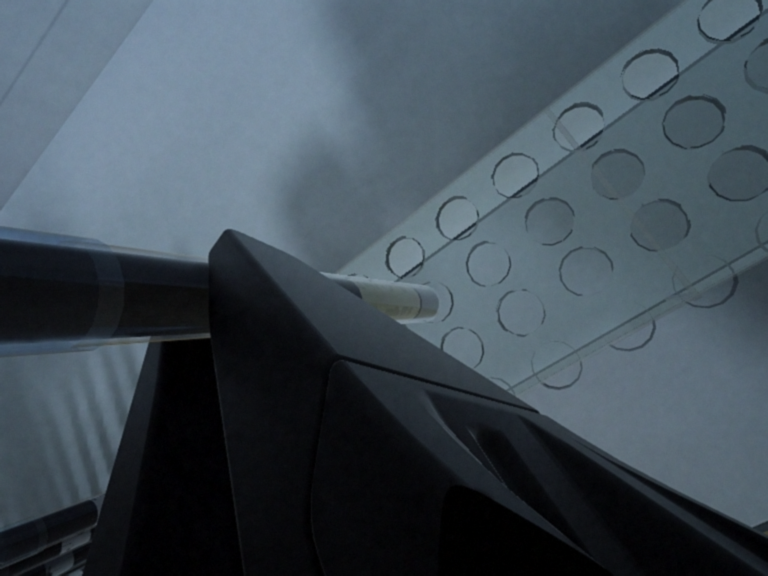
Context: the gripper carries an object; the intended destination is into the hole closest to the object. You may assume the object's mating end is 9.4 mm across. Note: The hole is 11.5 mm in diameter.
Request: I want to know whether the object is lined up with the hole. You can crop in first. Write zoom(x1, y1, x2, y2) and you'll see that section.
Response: zoom(370, 220, 530, 380)
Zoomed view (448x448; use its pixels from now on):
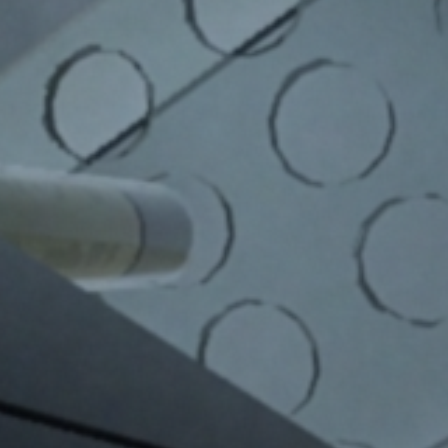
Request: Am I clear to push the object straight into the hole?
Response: No. Shift the object 1.6 mm to the far side. Then push it straight in.
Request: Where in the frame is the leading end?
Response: x=150, y=234
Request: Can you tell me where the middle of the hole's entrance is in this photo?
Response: x=172, y=230
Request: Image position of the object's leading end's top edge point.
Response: x=150, y=183
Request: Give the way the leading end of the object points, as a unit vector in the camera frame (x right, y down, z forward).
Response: [0.44, 0.04, 0.90]
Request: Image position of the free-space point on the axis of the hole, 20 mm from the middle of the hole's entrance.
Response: x=93, y=229
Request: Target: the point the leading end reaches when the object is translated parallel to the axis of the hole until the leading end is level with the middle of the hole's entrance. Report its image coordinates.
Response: x=188, y=234
